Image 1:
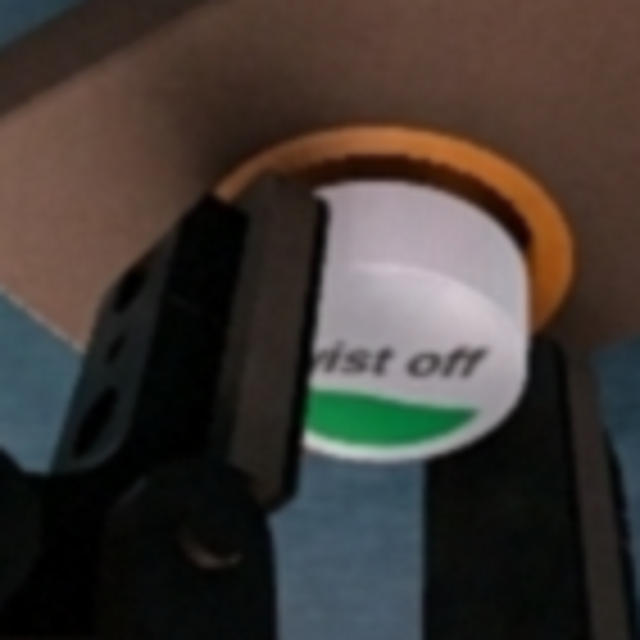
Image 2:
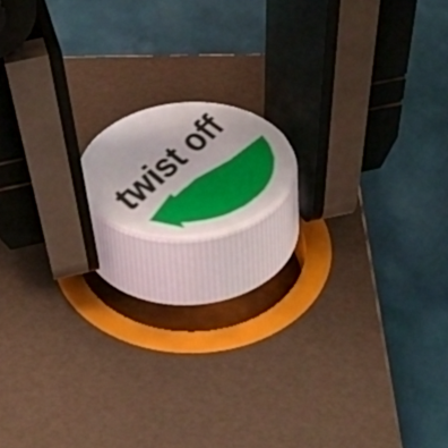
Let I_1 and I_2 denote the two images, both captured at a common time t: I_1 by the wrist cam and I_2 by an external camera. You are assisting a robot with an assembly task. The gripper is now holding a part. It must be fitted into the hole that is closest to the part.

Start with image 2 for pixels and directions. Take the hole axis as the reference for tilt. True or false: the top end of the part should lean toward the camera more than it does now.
True
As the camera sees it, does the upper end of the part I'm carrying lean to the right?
No
